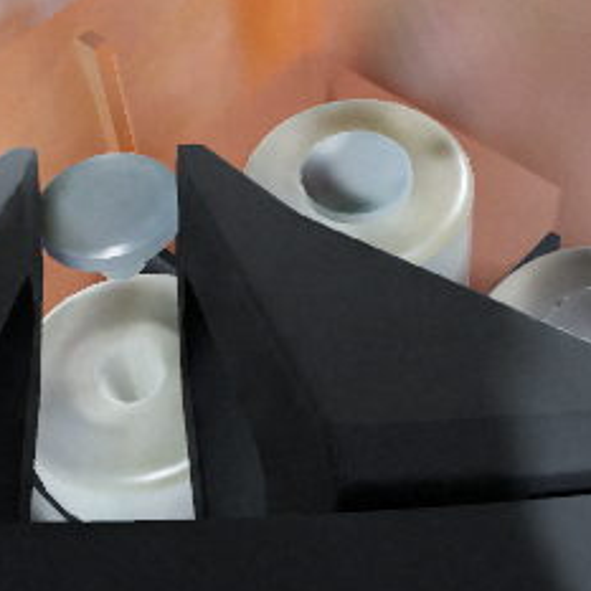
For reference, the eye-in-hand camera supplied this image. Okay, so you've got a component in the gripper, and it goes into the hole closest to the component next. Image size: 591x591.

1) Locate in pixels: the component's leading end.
(122, 262)
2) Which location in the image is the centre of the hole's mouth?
(130, 372)
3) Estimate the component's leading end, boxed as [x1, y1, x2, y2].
[98, 245, 146, 280]
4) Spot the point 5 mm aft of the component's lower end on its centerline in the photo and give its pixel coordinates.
(114, 230)
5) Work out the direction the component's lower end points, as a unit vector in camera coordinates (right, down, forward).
[0.17, 0.74, 0.65]
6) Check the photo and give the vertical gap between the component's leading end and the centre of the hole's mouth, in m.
0.0256 m
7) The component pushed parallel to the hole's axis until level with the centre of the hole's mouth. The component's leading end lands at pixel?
(160, 388)
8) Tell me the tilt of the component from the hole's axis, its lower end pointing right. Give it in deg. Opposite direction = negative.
-2
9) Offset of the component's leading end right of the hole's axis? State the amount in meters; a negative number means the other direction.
0.0031
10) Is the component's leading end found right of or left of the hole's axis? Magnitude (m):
Right, 0.0031 m
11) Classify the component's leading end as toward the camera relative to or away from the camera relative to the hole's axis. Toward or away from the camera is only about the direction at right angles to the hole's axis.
Toward
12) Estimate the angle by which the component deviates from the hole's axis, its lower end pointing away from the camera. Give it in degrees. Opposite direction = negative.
-4
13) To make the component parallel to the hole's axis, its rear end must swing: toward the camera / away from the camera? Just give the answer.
Toward
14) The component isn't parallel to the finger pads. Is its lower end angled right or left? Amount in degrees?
Right, 9°
